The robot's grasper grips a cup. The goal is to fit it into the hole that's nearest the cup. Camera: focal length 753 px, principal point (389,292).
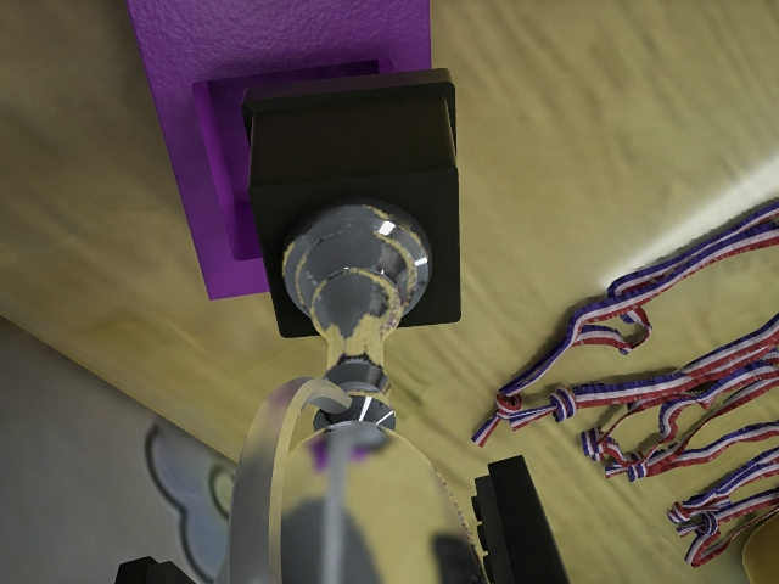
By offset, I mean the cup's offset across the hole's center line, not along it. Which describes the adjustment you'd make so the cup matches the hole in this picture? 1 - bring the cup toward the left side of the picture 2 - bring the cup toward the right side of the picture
1
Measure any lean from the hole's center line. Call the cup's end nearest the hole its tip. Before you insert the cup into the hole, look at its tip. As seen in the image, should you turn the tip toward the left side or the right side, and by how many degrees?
The left side, 5 degrees
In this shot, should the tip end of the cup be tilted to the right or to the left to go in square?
It should be tilted to the left.
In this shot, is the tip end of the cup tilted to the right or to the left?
It's tilted to the right.
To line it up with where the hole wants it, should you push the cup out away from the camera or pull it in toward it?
Push out
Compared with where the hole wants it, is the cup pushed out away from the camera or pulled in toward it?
Pulled in
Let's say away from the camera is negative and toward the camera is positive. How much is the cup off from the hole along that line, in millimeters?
+10 mm
